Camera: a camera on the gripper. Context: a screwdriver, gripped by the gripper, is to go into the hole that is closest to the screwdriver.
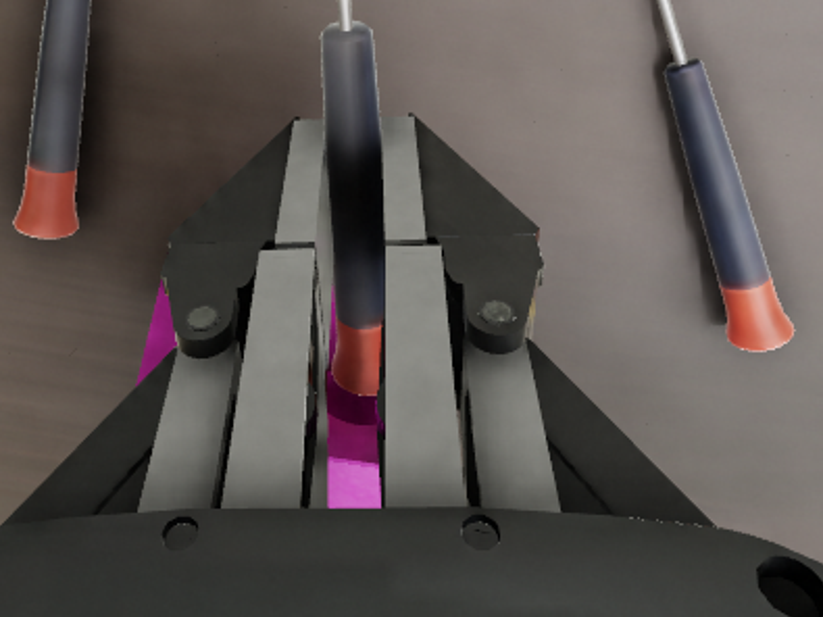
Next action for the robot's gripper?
Tilt the screwdriver's rear end 15° right and 16° farther from the camera, pivoting on its leading end. Move the screwdriver 2 mm left and 7 mm closer to the camera. Then guide it straight in.
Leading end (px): [368, 369]
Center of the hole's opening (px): [352, 397]
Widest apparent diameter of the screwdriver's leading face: 74 px
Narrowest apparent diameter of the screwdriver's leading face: 55 px
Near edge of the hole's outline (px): [344, 421]
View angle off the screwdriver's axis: 44°
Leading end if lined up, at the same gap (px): [356, 384]
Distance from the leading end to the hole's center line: 7 mm
